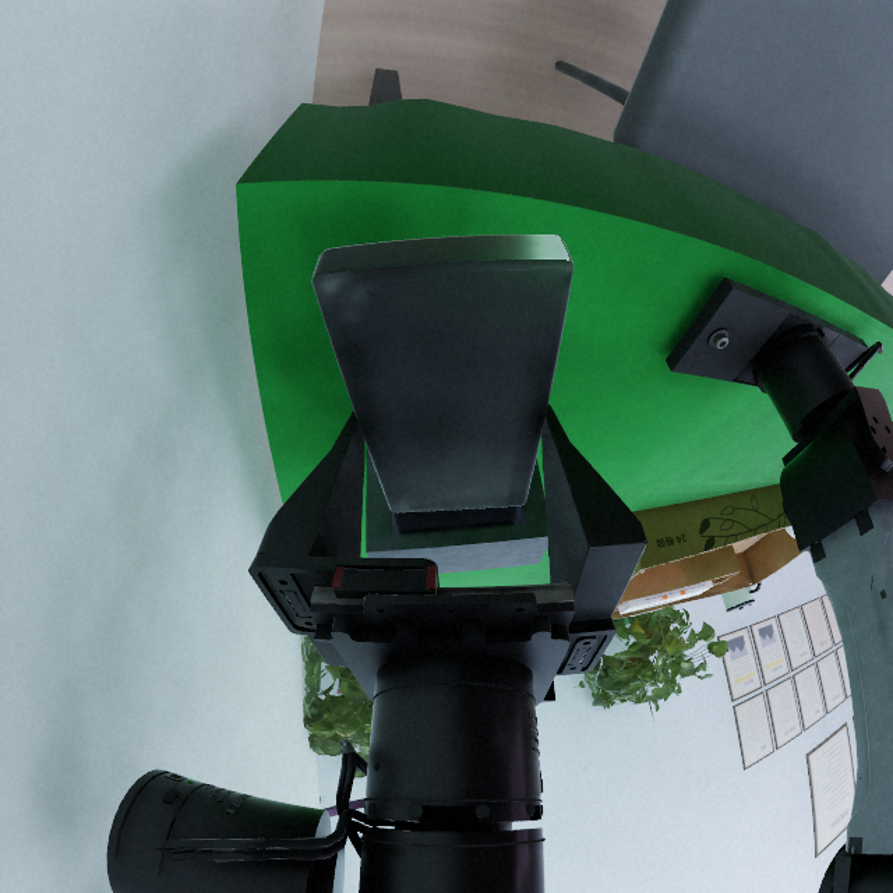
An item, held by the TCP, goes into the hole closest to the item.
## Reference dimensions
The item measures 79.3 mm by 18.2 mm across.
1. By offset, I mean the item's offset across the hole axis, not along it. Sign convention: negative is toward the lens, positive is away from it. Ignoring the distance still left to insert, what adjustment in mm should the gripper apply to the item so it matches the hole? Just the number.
-3.3

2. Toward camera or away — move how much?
3.3 mm toward the camera.

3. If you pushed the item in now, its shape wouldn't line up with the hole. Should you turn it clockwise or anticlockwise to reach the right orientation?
Turn it anticlockwise.
